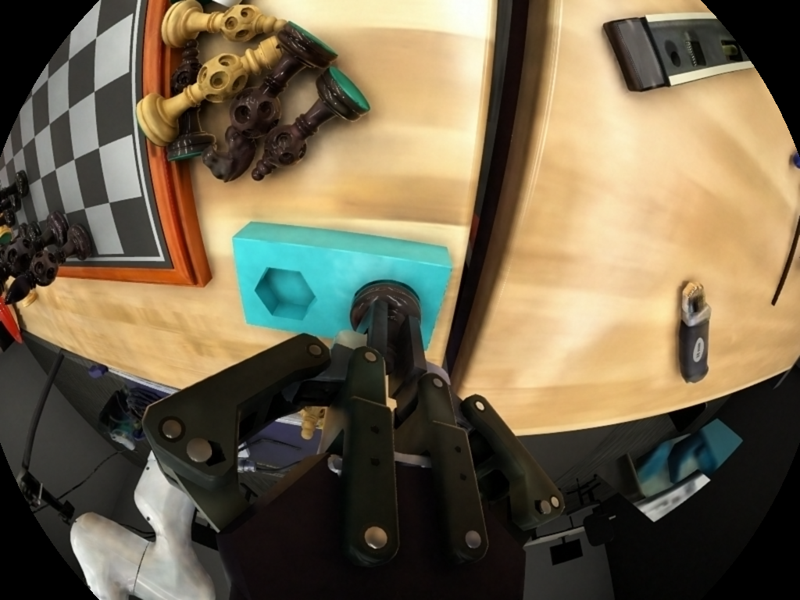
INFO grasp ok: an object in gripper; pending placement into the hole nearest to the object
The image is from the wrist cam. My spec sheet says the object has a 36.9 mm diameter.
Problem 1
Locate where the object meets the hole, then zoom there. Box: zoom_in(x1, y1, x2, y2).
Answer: zoom_in(310, 220, 450, 360)
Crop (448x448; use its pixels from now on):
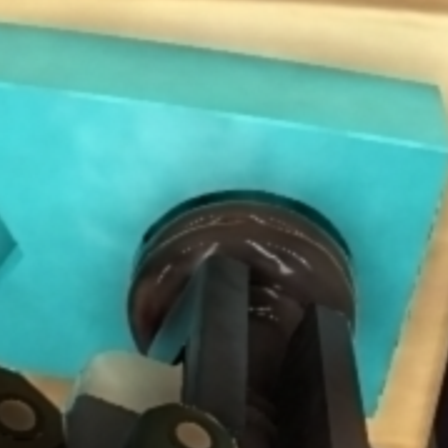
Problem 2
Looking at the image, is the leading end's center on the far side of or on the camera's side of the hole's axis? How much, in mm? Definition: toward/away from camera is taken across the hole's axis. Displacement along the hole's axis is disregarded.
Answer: camera's side, 5 mm
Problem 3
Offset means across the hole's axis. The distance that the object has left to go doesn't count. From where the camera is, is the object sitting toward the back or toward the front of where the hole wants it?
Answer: front
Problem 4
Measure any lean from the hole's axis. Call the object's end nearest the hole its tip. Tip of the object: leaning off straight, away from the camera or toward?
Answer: Toward
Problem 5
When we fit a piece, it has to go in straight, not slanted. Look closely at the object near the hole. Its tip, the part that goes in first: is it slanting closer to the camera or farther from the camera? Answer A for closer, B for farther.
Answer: A
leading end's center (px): [244, 287]
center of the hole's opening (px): [244, 287]
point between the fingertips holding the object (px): [245, 332]
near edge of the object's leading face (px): [252, 196]
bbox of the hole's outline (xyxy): [131, 190, 357, 371]
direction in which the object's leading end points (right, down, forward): [0.03, -0.63, 0.78]
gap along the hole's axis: 7 mm
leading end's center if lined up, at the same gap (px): [242, 311]
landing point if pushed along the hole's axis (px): [246, 263]
